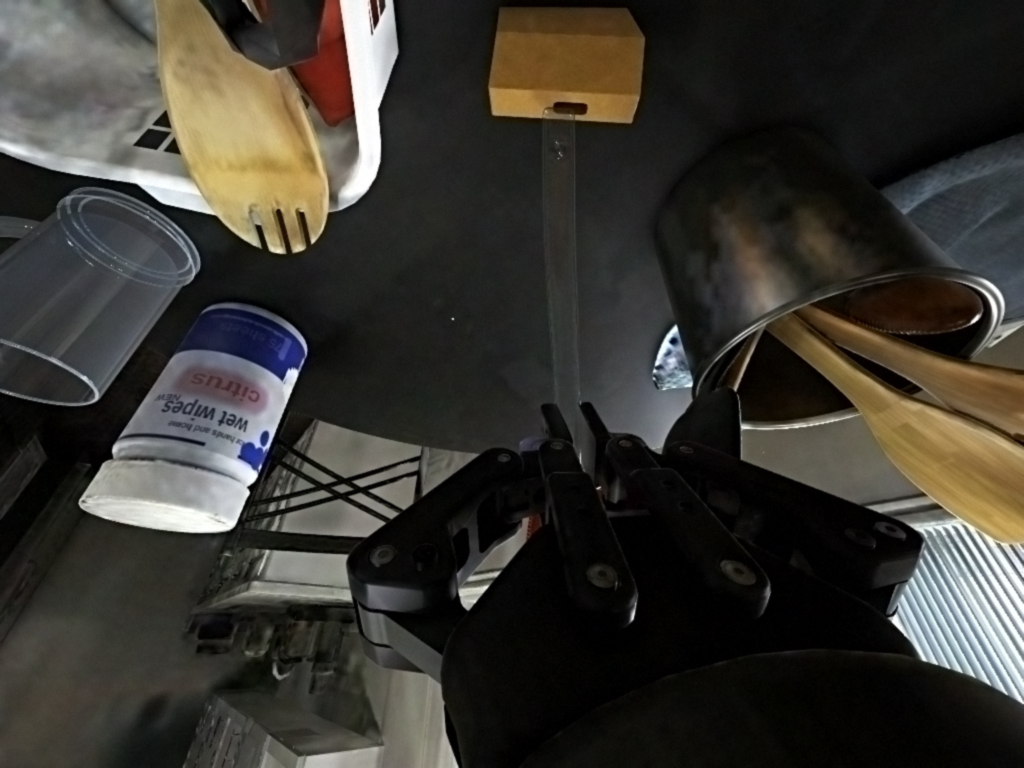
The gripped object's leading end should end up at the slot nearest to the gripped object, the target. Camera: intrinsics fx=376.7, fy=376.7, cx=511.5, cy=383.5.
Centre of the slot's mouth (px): (570, 108)
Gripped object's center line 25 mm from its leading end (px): (559, 158)
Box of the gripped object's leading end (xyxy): [542, 105, 574, 115]
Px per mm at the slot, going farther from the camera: 1.8
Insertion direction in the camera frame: [0.12, -0.98, 0.14]
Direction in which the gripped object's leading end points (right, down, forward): [-0.01, -0.99, 0.10]
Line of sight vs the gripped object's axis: 48°
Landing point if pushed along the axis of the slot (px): (559, 108)
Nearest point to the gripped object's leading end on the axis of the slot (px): (569, 111)
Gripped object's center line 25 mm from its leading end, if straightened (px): (553, 156)

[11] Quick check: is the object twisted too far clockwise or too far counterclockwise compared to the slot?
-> clockwise

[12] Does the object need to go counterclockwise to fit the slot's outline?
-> Yes

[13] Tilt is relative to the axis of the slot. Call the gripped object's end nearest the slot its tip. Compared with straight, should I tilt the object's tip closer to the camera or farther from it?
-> Farther from the camera.

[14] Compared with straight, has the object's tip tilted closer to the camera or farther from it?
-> Closer to the camera.

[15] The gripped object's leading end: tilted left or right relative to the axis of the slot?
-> Left

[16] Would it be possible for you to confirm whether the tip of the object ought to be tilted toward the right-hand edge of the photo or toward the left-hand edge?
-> It ought to be tilted toward the right-hand edge.

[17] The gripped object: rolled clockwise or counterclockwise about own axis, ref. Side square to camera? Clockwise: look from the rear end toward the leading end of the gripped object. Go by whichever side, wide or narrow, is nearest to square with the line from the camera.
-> Clockwise

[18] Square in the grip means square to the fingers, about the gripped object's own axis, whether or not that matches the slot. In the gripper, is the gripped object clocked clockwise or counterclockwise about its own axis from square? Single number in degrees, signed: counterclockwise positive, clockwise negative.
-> -1
